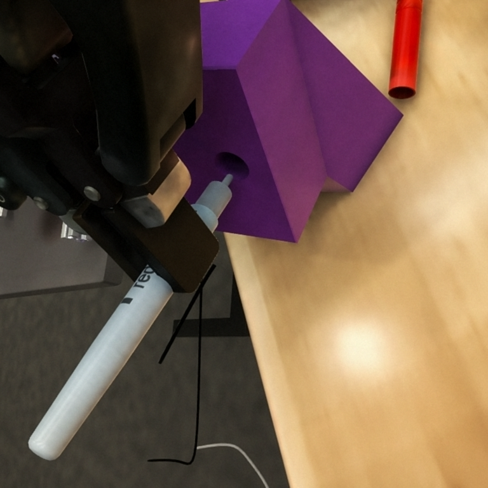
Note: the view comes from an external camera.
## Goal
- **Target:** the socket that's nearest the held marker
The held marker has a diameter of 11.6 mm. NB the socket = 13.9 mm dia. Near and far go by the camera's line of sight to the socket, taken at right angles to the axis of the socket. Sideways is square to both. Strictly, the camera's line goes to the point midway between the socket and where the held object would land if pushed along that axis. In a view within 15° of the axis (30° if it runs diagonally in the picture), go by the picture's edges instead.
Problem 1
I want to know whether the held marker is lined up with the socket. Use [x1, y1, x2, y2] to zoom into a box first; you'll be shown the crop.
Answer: [180, 130, 310, 260]
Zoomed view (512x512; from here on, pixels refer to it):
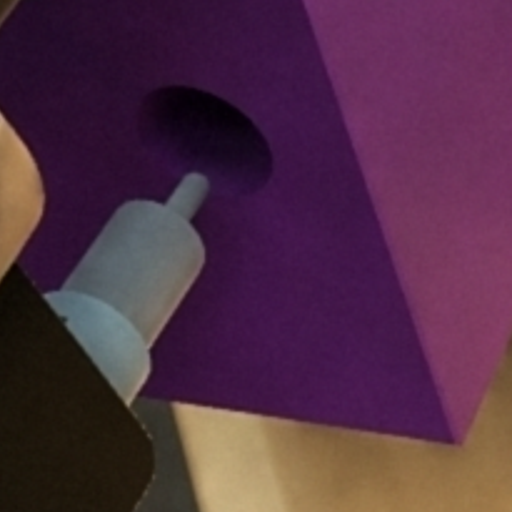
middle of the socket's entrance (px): [204, 142]
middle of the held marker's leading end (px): [201, 177]
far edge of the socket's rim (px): [182, 181]
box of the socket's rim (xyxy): [136, 86, 272, 196]
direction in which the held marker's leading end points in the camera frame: [0.42, -0.70, 0.58]
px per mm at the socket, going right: 10.8
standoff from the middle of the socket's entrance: 2 mm
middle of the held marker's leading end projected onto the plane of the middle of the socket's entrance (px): [209, 163]
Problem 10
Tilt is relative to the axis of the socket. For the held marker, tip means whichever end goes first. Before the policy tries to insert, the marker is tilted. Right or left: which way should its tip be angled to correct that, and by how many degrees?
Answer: Left, 3 degrees
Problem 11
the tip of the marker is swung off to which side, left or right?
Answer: right
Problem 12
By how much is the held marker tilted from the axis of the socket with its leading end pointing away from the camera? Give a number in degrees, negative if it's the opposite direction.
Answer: +5
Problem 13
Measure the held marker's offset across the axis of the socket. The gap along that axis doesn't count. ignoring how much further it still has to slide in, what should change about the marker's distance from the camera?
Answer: make it closer
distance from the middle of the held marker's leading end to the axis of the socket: 3 mm
